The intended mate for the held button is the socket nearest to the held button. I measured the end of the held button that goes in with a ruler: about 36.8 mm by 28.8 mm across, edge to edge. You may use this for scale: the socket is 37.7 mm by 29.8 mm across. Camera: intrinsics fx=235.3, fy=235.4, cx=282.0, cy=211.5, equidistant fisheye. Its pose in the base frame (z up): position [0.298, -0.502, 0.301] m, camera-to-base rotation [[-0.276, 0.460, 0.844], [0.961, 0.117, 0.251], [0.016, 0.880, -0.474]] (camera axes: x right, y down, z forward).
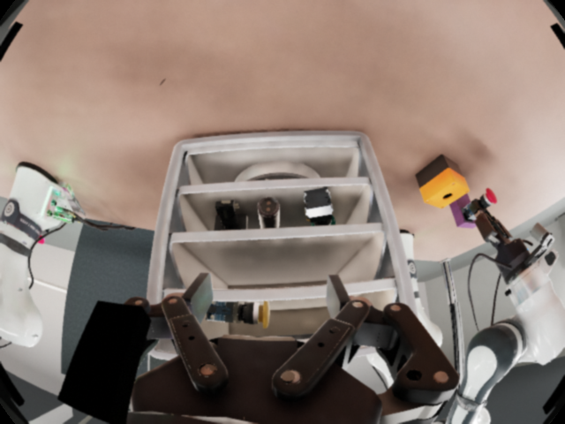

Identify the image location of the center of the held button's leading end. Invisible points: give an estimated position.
(468, 214)

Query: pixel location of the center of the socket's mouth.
(467, 214)

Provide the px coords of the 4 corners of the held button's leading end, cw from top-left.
(462, 208), (469, 210), (473, 220), (467, 219)

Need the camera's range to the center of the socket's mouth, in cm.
58.9 cm

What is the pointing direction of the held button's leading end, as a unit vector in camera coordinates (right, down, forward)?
[-0.25, 0.53, 0.81]

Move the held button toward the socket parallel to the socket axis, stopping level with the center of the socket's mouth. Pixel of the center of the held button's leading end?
(467, 215)

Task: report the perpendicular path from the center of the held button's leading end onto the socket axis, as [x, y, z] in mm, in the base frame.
[0.0, -4.5, 0.1]

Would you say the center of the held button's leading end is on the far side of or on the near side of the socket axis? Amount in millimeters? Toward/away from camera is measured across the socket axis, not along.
Unclear from this view: somewhere between 17 mm to the near side and 8 mm to the far side. I'd look again from closer, or from another side.

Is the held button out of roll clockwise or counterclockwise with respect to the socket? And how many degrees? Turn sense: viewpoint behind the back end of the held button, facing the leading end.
Unclear from this view: probably between 24 degrees clockwise and 6 degrees counterclockwise. I'd look again from closer, or from another side.

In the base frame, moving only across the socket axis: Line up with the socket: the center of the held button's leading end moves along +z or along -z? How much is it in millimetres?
Unclear from this view: probably between 8 mm -z and 3 mm +z. I'd look again from closer, or from another side.

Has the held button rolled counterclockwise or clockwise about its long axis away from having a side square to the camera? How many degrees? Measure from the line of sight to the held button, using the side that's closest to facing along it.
Unclear from this view: somewhere between 27 degrees clockwise and 3 degrees counterclockwise. A closer look or another angle would help.

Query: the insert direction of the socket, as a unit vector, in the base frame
[1.00, 0.00, 0.00]

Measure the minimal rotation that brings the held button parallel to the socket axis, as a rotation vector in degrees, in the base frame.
[0, 5, -1]

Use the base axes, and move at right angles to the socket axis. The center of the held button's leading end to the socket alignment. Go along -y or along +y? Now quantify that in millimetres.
Unclear from this view: probably between 20 mm -y and 1 mm +y. I'd look again from closer, or from another side.

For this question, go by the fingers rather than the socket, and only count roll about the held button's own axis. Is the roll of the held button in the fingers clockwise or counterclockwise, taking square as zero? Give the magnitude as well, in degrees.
Unclear from this view: somewhere between 24 degrees clockwise and 6 degrees counterclockwise. A closer look or another angle would help.
